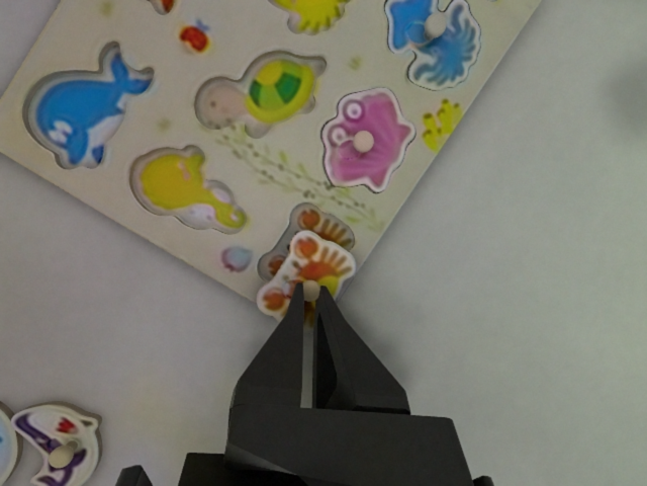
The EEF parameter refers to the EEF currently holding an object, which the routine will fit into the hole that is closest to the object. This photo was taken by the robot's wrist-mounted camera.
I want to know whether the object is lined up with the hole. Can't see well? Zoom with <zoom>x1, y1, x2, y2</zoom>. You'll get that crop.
<zoom>200, 160, 440, 400</zoom>
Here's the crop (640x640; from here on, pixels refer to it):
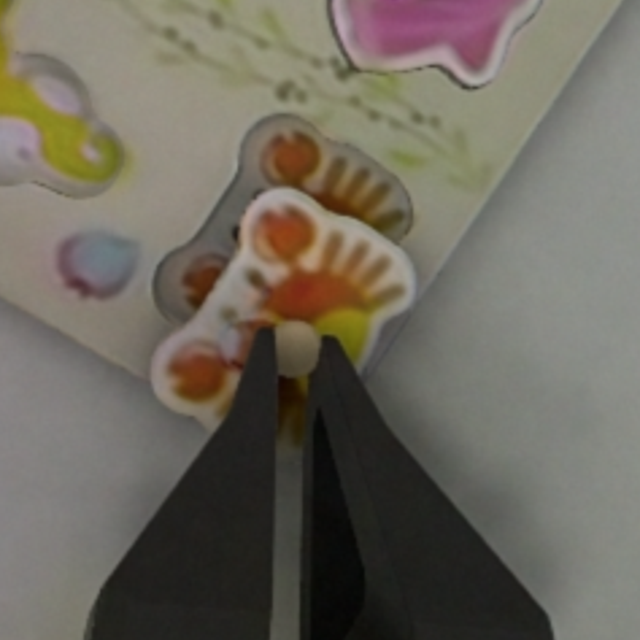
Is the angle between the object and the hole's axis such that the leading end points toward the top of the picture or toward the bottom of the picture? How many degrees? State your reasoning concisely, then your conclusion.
Leading end at (283, 325)
10 mm back along its center line: (288, 337)
If it were straight, that would be at (284, 335)
The difference has a component of 2.1 px toward the bottom of the picture
At about 4.61 px/mm, that's 2.1 / 4.61 = 0.5 mm
Its tail end leans asin(0.5 / 10) = 3° that way, so its leading end points toward the top of the picture
Final answer: 3° up
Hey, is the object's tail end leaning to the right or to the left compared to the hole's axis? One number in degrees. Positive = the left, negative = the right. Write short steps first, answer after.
Leading end at (283, 325)
10 mm back along its center line: (288, 337)
If it were straight, that would be at (284, 335)
The difference has a component of 4.1 px to the right
At about 4.7 px/mm, that's 4.1 / 4.7 = 0.9 mm
Its tail end leans asin(0.9 / 10) = 5° that way, so its leading end points to the left
Final answer: -5
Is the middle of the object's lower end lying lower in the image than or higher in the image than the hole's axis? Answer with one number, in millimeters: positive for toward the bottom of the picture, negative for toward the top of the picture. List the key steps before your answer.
Leading end at (283, 325), hole at (281, 251)
Gap along the axis ≈ 7.2 mm
Pushed straight in, it lands at (282, 318)
Its miss has a component of 67.3 px toward the bottom of the picture
Scale that way ≈ 4.22 px/mm
Offset = 67.3 / 4.22 = 15.9 mm
Final answer: 15.9
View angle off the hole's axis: 7°
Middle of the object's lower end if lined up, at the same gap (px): (282, 255)
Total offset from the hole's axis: 16.0 mm
